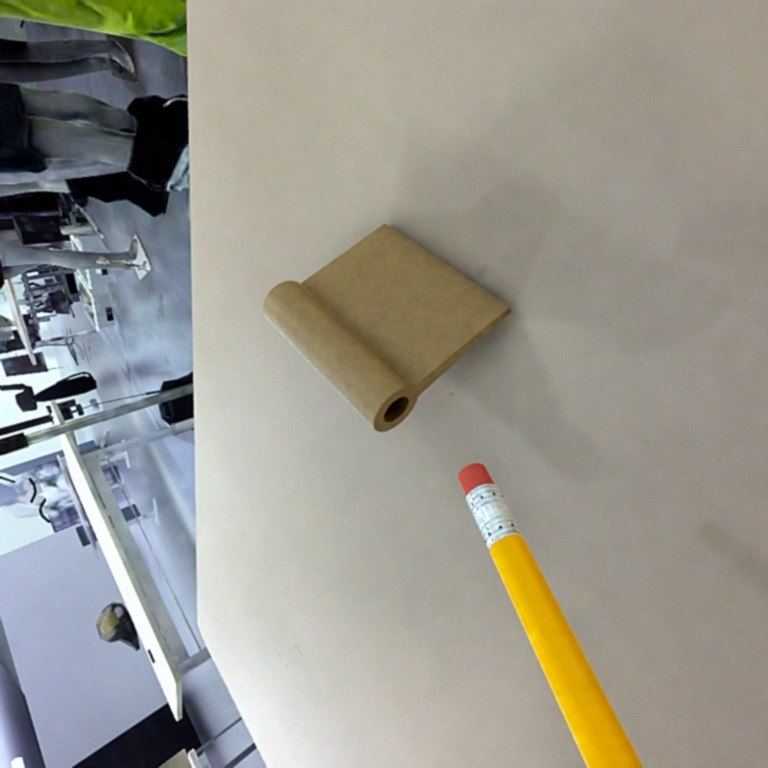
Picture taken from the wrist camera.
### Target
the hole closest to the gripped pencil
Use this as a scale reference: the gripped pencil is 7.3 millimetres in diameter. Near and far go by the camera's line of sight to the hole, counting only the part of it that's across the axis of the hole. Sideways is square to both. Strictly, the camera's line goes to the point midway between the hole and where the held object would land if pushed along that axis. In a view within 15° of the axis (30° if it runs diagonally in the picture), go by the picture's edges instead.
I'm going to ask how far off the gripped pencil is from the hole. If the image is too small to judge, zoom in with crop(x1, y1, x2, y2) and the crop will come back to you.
crop(310, 270, 620, 580)
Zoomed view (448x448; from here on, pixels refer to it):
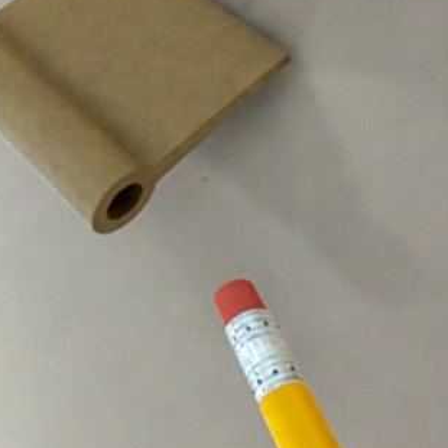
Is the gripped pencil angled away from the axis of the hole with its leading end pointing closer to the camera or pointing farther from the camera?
Farther
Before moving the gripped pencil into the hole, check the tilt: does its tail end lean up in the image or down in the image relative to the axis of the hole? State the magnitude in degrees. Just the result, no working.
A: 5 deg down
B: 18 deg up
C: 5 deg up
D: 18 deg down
D
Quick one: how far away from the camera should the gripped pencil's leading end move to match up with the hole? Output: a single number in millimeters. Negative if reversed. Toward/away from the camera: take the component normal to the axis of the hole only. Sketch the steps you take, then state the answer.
Leading end at (232, 291), hole at (124, 201)
Gap along the axis ≈ 28.7 mm
Pushed straight in, it lands at (114, 179)
Its miss has a component of 22.8 px closer to the camera
Scale that way ≈ 2.58 px/mm
Offset = 22.8 / 2.58 = 8.8 mm
Answer: 8.8
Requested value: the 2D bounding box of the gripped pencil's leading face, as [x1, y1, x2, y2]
[212, 277, 252, 304]
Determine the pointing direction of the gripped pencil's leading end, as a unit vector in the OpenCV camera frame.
[-0.25, -0.65, 0.72]
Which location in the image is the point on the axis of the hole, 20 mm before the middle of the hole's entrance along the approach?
(199, 273)
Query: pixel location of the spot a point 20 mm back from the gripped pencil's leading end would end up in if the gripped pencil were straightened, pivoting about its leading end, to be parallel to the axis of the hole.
(335, 388)
